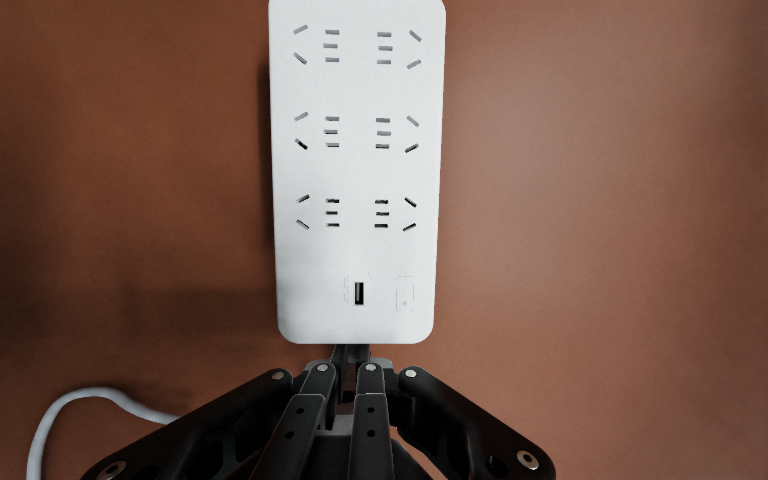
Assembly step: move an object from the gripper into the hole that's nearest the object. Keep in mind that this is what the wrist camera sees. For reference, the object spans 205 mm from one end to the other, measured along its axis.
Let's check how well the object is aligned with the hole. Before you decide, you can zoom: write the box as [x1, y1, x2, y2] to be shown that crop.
[290, 290, 420, 420]
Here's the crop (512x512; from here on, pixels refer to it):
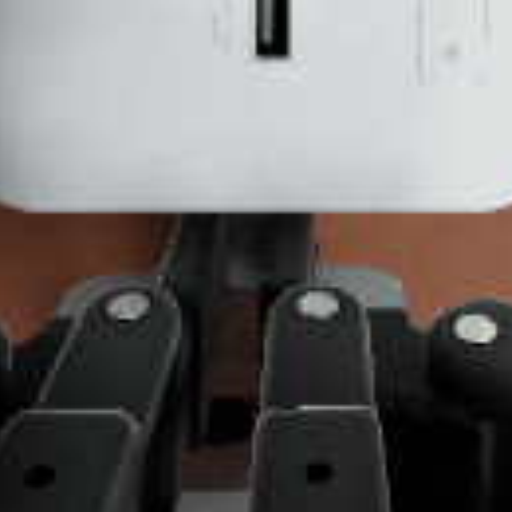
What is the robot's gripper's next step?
Move the object 4.5 mm to the left and 4.5 mm nearer to the camera. Then guide it straight in.
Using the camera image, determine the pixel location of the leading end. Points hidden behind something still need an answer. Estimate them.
(251, 273)
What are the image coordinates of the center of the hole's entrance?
(220, 420)
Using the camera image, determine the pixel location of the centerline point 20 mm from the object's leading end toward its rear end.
(252, 154)
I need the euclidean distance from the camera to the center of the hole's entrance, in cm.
17.5 cm
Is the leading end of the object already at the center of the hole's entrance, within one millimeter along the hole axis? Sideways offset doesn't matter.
no
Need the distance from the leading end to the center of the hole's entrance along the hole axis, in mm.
21.3 mm
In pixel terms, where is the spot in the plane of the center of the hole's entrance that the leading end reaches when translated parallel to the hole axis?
(248, 396)
